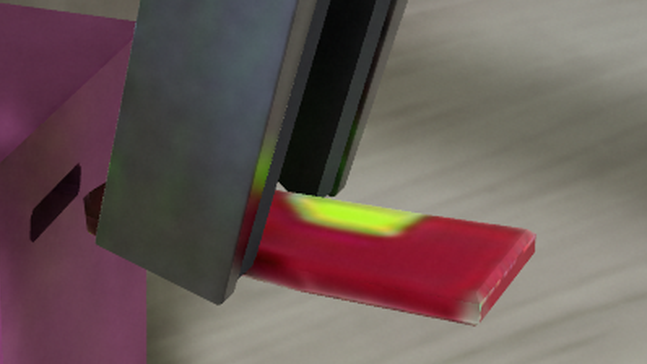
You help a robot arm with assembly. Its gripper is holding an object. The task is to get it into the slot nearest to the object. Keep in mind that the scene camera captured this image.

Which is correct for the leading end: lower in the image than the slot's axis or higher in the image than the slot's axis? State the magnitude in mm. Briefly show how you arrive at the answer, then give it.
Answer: Leading end at (92, 198), slot at (56, 201)
Gap along the axis ≈ 6.4 mm
Pushed straight in, it lands at (55, 193)
Its miss has a component of 8.7 px up in the image
Scale that way ≈ 6.12 px/mm
Offset = 8.7 / 6.12 = 1.4 mm
=> 1.4 mm higher
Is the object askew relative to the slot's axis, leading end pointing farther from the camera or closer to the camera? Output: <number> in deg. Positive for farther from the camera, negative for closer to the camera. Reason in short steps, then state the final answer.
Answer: If it were straight, the object would be seen about 70° from end-on
It's seen about 60° from end-on
Its rear end leans 70 - 60 = 10° closer to the camera, so its leading end points farther from the camera
=> 10
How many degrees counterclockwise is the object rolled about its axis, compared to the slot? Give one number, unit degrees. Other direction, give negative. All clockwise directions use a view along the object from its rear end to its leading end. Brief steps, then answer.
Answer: Across its leading end, its midline runs from (91, 185) to (94, 212)
Matched to the slot, that would run from (91, 185) to (93, 212)
So it's rolled about 2° counterclockwise
=> 2
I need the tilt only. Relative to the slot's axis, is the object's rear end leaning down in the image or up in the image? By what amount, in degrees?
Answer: 1° down
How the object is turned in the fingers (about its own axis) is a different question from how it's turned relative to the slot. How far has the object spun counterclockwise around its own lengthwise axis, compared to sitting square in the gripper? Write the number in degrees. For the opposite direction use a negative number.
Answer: 2
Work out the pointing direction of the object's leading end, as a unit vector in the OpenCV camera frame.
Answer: [-0.90, -0.18, 0.39]
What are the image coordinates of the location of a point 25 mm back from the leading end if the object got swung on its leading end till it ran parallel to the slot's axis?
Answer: (239, 222)
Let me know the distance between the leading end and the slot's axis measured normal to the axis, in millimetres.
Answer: 1.6
